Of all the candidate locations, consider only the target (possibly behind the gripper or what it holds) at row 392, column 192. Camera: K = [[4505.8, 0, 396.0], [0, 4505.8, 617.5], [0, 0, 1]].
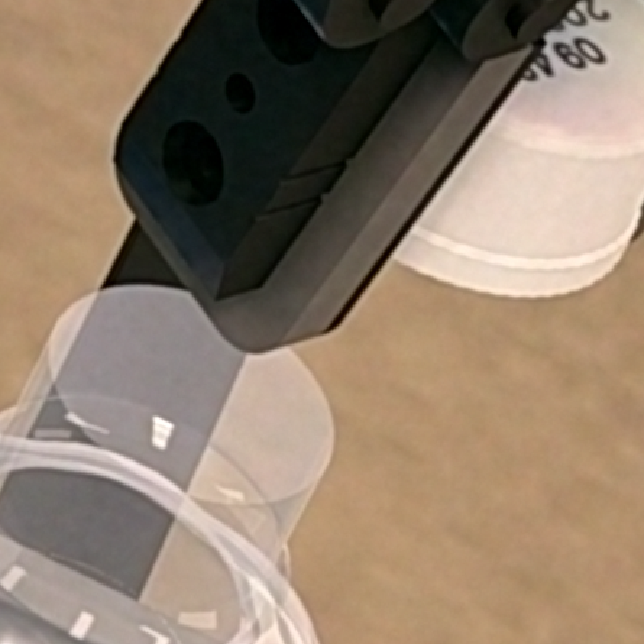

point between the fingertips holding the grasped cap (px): [403, 162]
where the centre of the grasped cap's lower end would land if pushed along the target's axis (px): [315, 414]
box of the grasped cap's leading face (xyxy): [268, 39, 626, 299]
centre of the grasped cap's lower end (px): [449, 165]

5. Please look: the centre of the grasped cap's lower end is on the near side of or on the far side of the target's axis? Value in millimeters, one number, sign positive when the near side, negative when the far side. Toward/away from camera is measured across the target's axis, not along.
-5.0

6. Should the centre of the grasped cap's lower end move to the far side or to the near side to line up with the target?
near side
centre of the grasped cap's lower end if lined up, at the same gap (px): [321, 139]

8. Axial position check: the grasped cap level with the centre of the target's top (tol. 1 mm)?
no
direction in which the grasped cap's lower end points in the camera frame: [-0.37, 0.69, 0.62]
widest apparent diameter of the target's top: 308 px
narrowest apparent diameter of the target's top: 191 px

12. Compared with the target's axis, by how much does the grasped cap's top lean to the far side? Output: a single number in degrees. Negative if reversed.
1.4

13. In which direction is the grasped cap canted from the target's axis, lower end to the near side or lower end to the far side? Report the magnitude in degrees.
near side, 1.4°

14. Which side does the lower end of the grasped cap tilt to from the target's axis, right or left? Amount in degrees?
right, 1.2°

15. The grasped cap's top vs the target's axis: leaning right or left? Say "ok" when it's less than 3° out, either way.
ok
